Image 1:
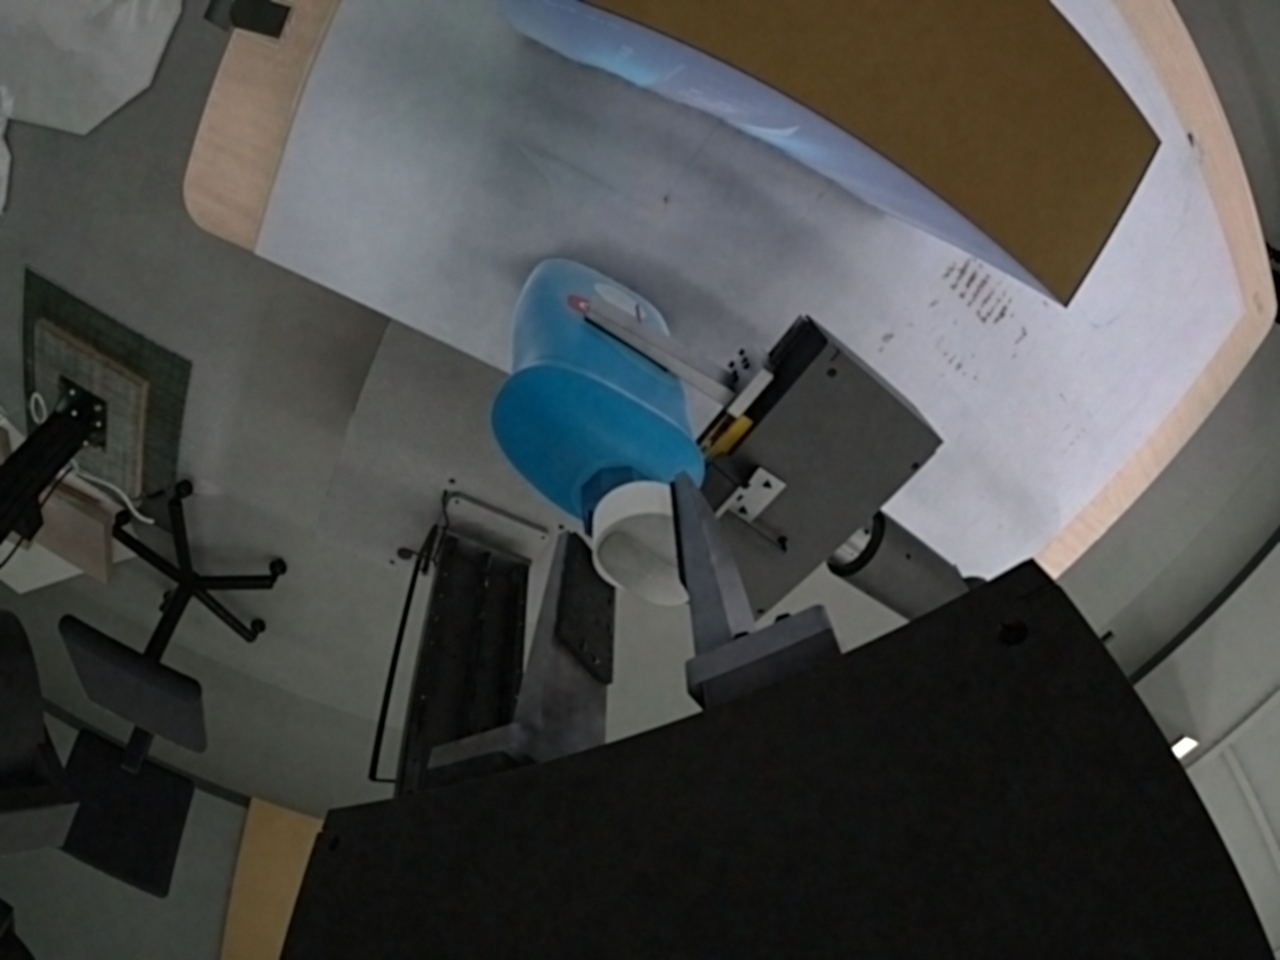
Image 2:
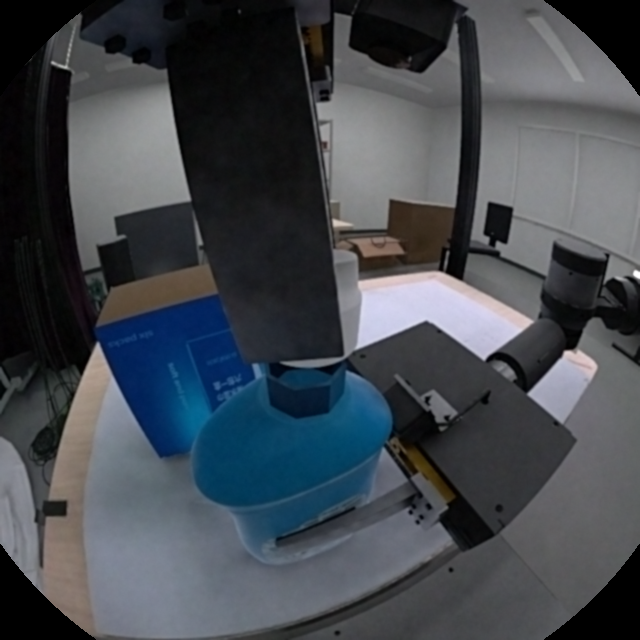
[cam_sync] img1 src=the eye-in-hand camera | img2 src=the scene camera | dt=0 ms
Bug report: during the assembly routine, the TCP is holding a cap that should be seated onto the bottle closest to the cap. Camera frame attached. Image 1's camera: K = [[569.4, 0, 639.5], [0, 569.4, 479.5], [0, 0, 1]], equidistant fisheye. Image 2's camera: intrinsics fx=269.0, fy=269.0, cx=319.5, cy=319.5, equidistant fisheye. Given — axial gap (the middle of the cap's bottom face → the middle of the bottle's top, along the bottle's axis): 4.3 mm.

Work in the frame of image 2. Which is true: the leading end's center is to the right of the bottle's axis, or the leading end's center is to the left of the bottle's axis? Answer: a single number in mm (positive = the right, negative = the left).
1.9

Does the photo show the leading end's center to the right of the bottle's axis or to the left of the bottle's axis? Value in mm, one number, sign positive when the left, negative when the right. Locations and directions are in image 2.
-1.9

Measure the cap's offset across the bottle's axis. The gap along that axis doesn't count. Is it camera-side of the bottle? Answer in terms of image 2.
No.

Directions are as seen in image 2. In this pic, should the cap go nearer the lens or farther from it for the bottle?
Nearer

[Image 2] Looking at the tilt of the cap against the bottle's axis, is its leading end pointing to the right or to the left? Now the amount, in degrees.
1° right
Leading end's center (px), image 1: (642, 521)
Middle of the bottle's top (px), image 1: (620, 519)
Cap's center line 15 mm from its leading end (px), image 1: (646, 553)
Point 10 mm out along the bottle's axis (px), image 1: (622, 540)
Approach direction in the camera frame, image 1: [-0.09, -0.61, 0.79]
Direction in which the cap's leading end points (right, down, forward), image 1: [-0.08, -0.60, 0.80]
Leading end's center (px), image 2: (309, 336)
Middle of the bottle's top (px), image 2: (303, 360)
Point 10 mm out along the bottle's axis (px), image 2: (303, 333)
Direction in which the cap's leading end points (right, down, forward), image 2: [0.01, 0.87, 0.49]
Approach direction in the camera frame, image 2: [-0.01, 0.87, 0.49]
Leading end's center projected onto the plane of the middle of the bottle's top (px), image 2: (309, 347)
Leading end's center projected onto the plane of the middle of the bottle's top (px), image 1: (641, 512)
